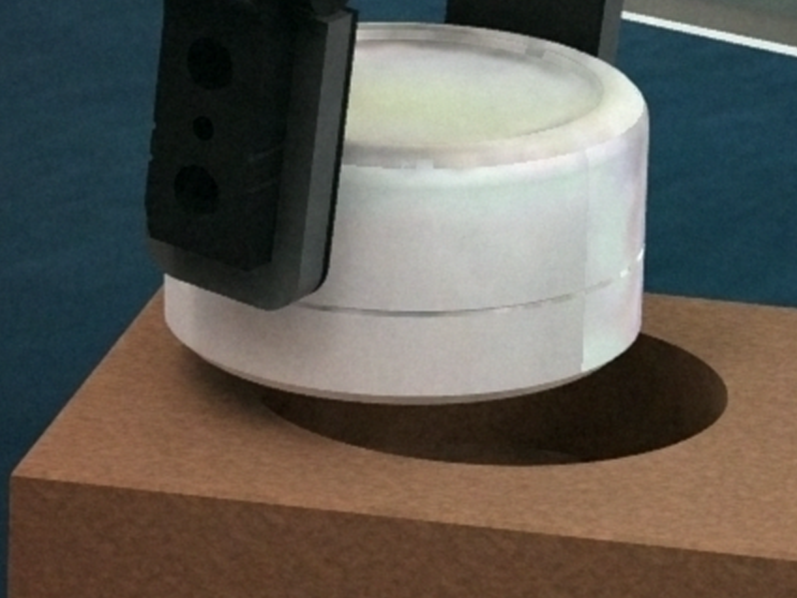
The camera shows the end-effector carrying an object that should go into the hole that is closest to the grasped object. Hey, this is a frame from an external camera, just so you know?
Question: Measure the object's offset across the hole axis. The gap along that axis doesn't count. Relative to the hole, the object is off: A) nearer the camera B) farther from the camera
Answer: B
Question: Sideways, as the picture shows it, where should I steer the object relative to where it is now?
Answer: Further right
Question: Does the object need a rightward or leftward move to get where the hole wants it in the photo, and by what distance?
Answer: Rightward, 11.0 mm
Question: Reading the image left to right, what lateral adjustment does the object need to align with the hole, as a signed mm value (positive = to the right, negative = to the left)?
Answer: +11.0 mm
